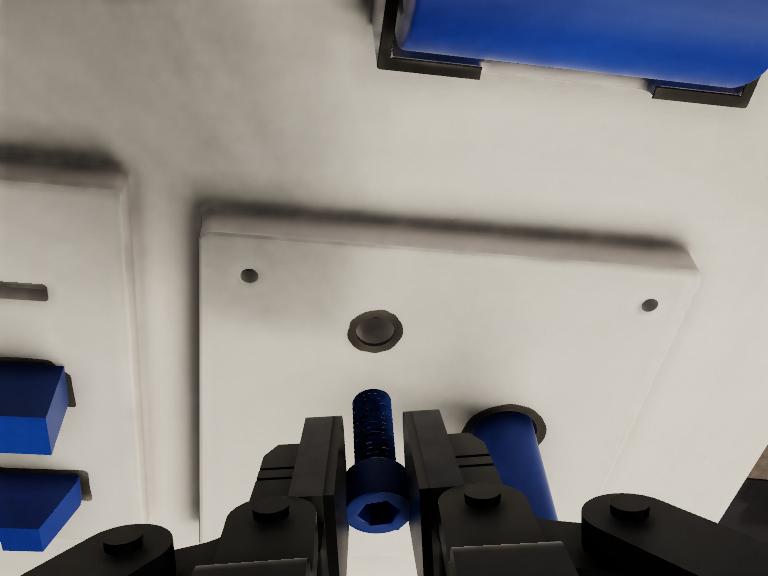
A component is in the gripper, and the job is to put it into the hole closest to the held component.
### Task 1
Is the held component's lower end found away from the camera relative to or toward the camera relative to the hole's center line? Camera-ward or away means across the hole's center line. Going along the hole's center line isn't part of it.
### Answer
Away
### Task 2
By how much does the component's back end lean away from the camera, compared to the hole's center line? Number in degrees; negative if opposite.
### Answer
0
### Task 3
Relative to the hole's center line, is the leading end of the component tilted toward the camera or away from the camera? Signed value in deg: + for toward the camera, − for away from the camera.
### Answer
0
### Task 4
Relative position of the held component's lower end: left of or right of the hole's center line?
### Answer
Left
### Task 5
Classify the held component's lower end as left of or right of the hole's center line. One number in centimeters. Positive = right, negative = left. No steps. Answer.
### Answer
-0.19
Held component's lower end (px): [371, 401]
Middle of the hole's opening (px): [375, 331]
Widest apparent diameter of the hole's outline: 39 px
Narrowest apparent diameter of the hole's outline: 29 px
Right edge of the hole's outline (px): [394, 330]
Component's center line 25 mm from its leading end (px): [377, 498]
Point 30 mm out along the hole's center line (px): [382, 431]
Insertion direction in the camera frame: [-0.06, -0.62, 0.78]
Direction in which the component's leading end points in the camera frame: [-0.06, -0.62, 0.78]
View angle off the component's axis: 46 degrees
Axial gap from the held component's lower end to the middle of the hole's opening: 1.99 cm
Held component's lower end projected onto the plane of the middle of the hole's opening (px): [367, 337]
